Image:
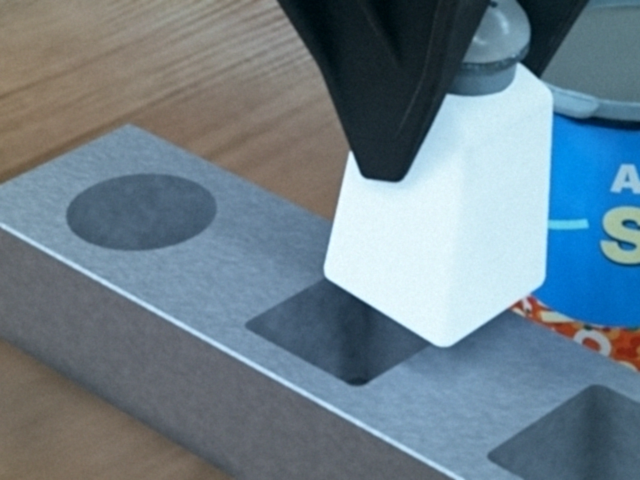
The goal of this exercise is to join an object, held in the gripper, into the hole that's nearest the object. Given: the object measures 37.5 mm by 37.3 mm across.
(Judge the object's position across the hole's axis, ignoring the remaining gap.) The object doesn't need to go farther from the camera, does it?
Yes, it does.
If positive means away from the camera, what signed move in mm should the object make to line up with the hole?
+7.2 mm
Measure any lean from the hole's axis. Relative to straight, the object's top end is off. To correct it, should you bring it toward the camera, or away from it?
away
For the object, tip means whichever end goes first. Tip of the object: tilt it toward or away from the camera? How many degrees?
Toward, 4.9°
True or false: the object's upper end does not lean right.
false
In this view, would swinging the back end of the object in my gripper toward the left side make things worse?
No
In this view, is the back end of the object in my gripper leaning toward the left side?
No
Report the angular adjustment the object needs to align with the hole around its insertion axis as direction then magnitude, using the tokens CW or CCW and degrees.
CW 2.6
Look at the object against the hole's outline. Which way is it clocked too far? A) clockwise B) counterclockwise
B
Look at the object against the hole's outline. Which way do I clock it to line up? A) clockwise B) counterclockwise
A
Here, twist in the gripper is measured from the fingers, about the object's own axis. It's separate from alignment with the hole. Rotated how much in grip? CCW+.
+3.0°
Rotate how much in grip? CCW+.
-3.0°
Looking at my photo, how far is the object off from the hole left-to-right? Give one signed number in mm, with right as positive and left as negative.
+18.3 mm
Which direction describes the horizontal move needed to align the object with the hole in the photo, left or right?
Left
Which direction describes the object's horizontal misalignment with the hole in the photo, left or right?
Right
